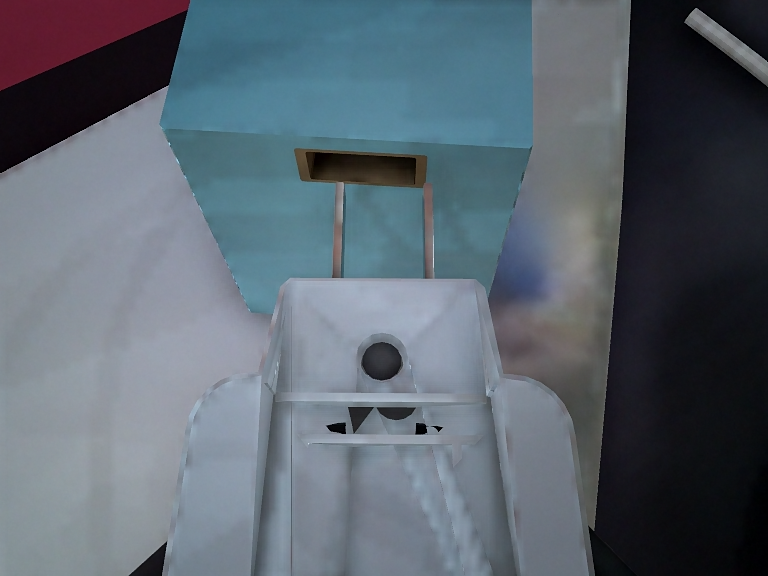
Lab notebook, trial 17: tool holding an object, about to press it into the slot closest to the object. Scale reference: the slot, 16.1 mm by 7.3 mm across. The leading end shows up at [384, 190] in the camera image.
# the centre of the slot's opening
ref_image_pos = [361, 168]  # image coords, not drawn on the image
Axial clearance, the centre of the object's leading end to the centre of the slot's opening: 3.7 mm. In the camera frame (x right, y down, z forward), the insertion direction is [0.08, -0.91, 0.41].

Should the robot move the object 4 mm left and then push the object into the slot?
Not yet. Swing the object's back end 4.1° left and 2.9° toward the camera, pivoting on its leading end. Then make that move, and push it straight in.

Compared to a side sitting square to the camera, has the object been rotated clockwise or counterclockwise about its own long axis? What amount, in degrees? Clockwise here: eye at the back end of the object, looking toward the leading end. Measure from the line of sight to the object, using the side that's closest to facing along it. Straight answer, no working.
Counterclockwise, 0.6°

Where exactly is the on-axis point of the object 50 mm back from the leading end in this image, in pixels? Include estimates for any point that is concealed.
[380, 555]

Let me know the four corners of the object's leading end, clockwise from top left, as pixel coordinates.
[335, 181], [432, 181], [430, 198], [337, 198]

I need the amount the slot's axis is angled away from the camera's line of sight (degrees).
56.5°

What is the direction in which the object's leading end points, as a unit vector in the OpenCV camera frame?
[0.01, -0.93, 0.36]

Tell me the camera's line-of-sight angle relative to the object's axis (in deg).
61.0°

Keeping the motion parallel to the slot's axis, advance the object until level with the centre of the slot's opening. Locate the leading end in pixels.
[385, 169]

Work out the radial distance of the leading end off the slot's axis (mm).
4 mm
